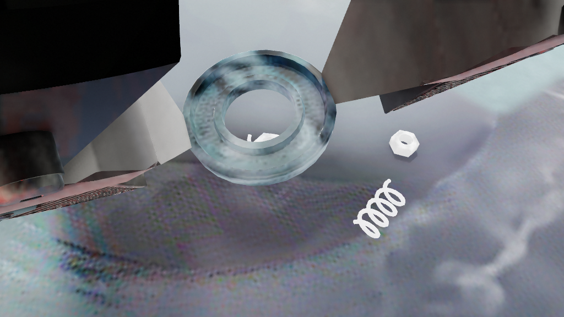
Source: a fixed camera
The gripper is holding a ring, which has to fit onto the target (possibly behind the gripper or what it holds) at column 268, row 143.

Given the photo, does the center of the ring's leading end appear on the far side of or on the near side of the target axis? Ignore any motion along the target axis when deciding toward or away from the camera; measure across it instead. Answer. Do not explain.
Far side
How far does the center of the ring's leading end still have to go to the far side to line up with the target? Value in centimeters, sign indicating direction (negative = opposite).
-0.44
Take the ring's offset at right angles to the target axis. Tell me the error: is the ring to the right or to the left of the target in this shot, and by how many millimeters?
To the left, 2.8 millimeters
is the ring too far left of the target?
yes
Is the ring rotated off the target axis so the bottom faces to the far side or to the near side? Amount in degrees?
10.2° to the far side
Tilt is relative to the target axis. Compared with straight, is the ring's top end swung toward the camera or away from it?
The top end is swung toward the camera.
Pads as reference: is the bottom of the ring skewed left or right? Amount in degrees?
1.2° right
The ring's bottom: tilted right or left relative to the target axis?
Right
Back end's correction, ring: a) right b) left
a
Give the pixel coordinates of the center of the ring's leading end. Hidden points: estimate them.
[260, 118]
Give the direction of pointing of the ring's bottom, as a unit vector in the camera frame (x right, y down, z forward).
[0.06, 0.45, 0.89]
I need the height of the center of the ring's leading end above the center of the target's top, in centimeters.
0.72
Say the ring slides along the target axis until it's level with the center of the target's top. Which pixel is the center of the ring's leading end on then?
[260, 132]
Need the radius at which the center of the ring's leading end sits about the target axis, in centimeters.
0.52
